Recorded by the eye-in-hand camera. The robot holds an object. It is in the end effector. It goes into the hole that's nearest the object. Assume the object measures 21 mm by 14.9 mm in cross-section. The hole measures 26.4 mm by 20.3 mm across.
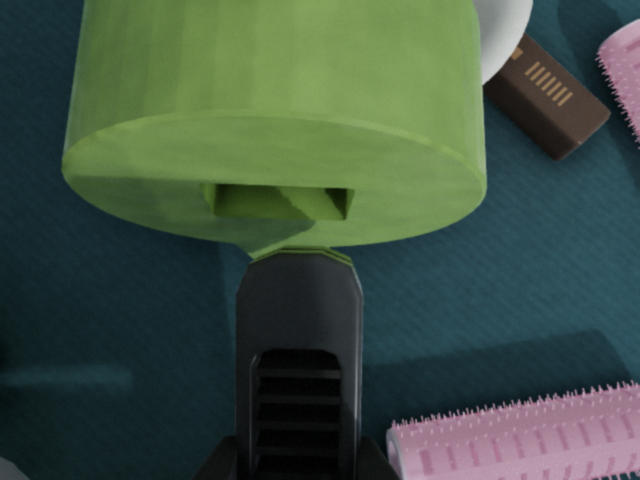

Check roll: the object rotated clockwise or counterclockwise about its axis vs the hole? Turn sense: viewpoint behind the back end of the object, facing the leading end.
counterclockwise
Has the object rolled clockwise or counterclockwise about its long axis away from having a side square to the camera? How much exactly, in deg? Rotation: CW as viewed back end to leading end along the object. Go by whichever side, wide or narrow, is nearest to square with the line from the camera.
4° counterclockwise
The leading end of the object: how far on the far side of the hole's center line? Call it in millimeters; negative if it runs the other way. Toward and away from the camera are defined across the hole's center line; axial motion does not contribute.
-4
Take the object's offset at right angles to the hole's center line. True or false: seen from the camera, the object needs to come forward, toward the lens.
False
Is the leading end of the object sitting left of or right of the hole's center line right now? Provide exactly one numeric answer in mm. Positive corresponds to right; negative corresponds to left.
+5
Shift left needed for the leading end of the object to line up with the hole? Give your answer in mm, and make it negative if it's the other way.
+5
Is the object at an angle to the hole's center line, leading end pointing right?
no
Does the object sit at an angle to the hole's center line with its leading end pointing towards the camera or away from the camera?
towards
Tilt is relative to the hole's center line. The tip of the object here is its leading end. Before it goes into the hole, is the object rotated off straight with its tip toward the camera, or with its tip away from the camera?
It's rotated with its tip toward the camera.
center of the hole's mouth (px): (278, 203)
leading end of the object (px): (302, 248)
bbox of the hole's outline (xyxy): [197, 182, 356, 220]
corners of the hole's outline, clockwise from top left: (197, 182), (356, 188), (345, 220), (214, 216)
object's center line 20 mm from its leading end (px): (301, 361)
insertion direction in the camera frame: [0.03, -0.97, 0.23]
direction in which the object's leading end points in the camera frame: [0.02, -1.00, -0.08]
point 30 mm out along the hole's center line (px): (271, 371)
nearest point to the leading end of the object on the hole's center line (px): (276, 252)
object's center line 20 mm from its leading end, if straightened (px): (298, 366)
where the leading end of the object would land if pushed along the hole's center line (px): (304, 199)
